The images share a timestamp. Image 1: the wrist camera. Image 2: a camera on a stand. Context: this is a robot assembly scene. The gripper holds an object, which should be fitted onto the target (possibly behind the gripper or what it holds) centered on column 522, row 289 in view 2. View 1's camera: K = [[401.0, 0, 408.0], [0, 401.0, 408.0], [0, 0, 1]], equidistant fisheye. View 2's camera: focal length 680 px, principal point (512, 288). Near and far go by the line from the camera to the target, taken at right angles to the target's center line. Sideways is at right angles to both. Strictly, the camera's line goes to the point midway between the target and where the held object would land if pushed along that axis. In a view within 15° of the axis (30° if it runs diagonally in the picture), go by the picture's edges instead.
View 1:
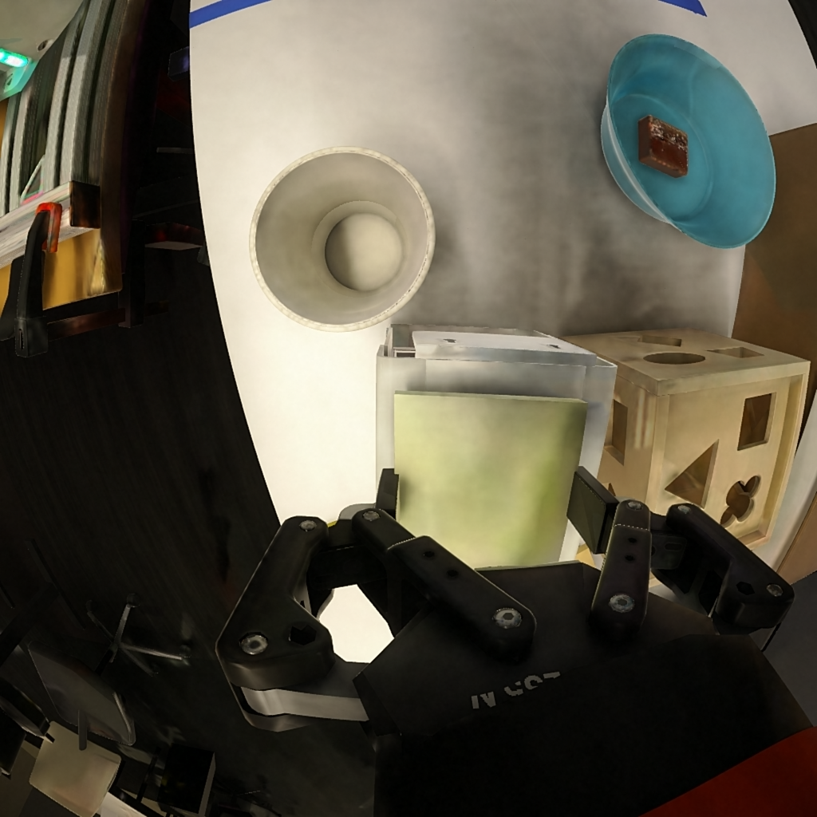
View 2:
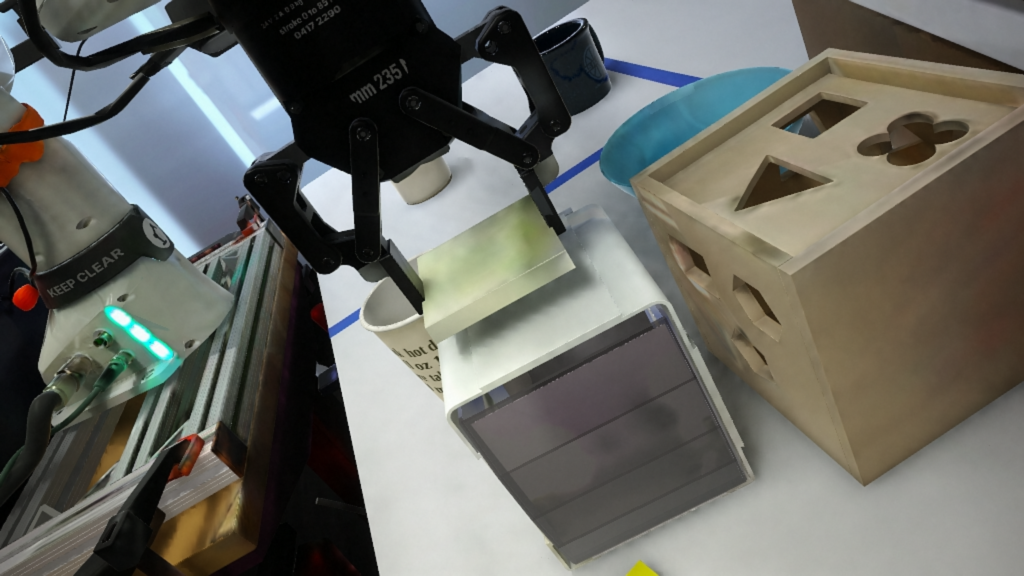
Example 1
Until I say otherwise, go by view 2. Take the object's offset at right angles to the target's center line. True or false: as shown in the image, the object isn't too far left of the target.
False
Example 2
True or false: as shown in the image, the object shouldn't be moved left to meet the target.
True
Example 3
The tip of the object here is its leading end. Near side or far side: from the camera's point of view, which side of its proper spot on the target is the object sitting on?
Far side
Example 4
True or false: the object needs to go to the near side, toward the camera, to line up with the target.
True
